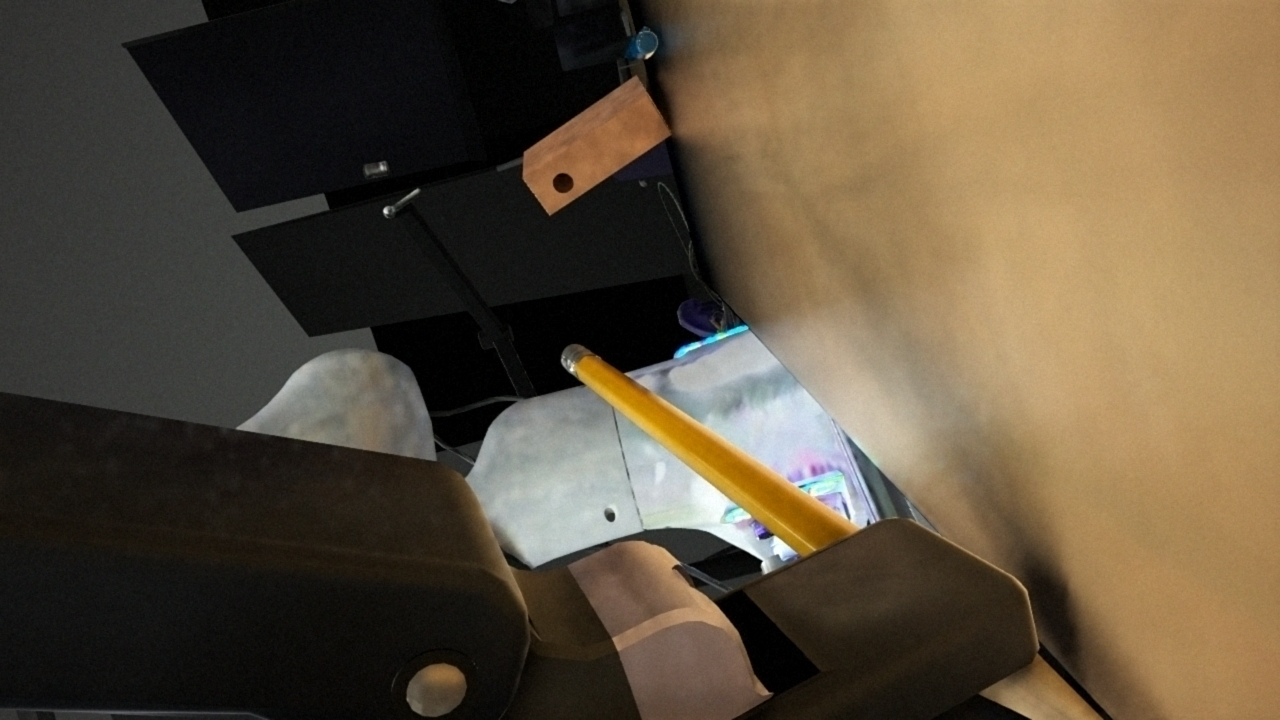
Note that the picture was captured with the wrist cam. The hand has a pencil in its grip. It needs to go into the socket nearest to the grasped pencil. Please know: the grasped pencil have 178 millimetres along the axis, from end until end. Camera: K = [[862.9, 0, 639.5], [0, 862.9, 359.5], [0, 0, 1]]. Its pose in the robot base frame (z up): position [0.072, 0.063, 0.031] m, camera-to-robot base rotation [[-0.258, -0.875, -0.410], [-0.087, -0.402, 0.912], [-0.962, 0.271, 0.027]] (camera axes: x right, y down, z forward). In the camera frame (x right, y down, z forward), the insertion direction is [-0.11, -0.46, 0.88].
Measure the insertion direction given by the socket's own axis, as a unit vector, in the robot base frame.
[0.07, 1.00, 0.00]

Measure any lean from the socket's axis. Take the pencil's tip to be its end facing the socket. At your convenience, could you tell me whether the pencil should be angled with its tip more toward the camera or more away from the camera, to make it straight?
Toward

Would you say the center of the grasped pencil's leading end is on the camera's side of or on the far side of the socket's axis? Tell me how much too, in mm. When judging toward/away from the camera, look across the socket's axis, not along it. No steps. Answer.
4.2 mm to the camera's side

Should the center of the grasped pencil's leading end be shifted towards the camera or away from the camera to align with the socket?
away

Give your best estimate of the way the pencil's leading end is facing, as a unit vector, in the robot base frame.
[-0.13, 0.95, 0.29]

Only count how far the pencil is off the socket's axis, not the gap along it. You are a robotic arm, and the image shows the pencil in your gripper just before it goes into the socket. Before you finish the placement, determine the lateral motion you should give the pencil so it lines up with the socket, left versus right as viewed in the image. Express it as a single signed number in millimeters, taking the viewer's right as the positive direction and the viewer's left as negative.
+1.3 mm

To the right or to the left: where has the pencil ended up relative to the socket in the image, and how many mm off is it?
To the left, 1.3 mm

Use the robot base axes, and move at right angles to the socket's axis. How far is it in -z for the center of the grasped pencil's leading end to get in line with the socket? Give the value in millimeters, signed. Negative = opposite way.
+0.4

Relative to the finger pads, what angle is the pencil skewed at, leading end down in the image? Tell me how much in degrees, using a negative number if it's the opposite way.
0

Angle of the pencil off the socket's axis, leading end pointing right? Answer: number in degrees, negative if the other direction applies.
-14

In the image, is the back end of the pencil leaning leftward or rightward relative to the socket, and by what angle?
Rightward, 14°
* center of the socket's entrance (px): (563, 183)
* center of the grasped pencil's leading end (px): (575, 358)
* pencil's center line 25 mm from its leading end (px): (601, 377)
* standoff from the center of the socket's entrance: 180.3 mm
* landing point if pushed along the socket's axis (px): (559, 174)
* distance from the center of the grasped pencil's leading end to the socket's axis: 4.4 mm
